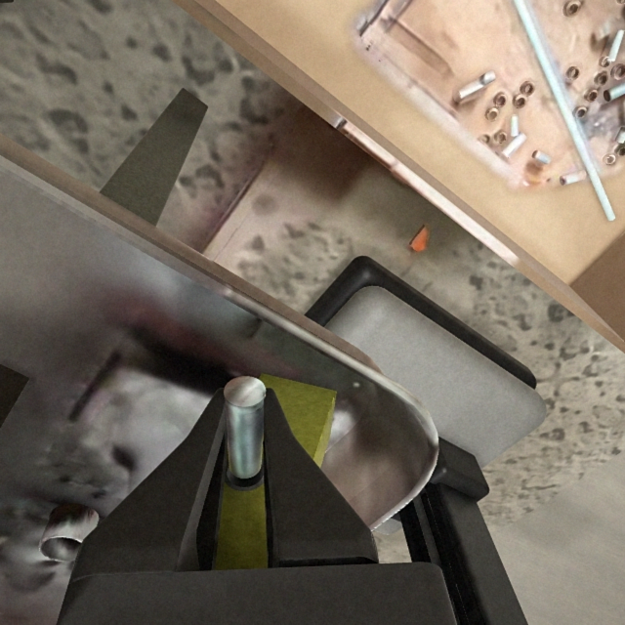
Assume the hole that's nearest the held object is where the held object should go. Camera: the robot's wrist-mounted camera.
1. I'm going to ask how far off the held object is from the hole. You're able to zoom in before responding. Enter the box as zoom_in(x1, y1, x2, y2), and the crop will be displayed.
zoom_in(160, 360, 330, 530)
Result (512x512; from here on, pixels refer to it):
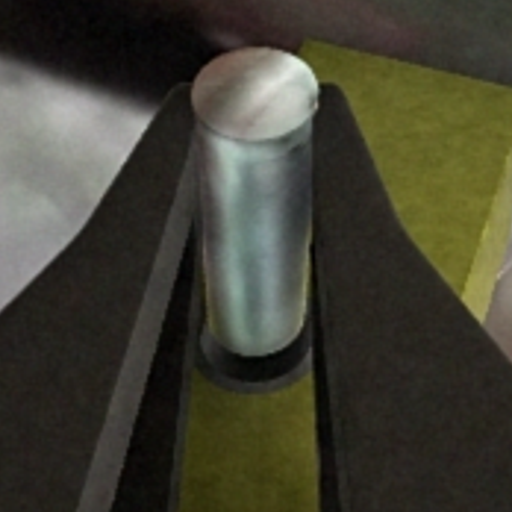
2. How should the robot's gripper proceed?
Swing the held object's back end 3.9° away from the camera, pivoting on its leading end. Move the held object 3 mm away from the camera. Then guide it straight in.
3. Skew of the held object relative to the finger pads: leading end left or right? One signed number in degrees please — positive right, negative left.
-0.8
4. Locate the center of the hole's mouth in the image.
(257, 335)
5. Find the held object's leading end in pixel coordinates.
(256, 316)
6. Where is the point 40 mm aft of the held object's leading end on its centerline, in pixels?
(255, 95)
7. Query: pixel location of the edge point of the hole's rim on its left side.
(201, 337)
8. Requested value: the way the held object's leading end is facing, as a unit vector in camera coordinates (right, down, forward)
[-0.08, 0.79, 0.60]
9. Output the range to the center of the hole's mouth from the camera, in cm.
20.0 cm
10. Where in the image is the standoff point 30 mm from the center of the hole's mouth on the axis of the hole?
(257, 171)
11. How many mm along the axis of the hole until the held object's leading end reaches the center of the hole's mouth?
8 mm
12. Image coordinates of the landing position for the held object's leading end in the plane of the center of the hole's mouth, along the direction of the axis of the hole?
(256, 356)
